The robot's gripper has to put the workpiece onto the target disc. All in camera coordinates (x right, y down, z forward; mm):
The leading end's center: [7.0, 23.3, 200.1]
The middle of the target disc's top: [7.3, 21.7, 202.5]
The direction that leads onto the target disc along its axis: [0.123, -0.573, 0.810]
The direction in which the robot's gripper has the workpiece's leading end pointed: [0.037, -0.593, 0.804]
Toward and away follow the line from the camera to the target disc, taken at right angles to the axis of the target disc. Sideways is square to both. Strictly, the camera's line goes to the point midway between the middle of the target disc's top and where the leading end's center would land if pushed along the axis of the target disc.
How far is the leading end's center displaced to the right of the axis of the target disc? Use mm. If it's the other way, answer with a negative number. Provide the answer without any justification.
0.1
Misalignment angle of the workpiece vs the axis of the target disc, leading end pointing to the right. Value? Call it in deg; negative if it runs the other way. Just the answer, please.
-5
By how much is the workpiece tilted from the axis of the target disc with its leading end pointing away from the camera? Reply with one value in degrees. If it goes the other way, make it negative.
-1
